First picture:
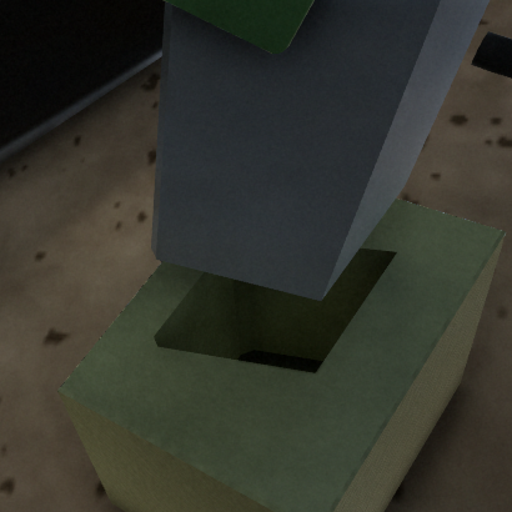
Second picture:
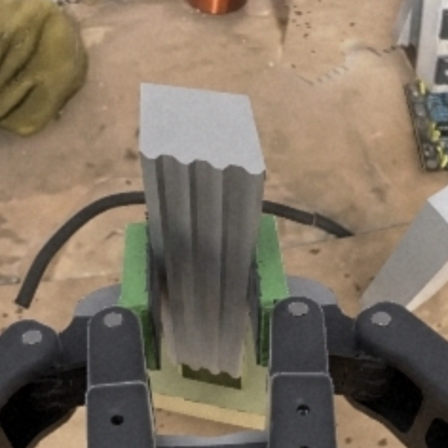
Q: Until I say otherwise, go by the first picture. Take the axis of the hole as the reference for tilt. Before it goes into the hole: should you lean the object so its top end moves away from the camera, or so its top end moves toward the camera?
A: away
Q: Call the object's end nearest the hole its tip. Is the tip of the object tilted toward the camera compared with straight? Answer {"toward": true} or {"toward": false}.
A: {"toward": false}
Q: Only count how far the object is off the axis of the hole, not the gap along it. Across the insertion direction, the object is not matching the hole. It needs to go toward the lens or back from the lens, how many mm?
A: Toward the lens, 3.4 mm.
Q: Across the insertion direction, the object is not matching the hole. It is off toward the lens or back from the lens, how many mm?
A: Back from the lens, 3.4 mm.
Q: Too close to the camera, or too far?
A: Too far.
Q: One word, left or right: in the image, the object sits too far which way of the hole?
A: right
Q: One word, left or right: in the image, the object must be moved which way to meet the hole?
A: left
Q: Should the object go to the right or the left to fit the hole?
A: It should go to the left.
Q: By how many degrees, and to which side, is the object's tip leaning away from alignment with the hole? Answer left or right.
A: 11 degrees, left
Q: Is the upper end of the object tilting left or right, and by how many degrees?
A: Right, 11 degrees
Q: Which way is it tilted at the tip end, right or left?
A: left
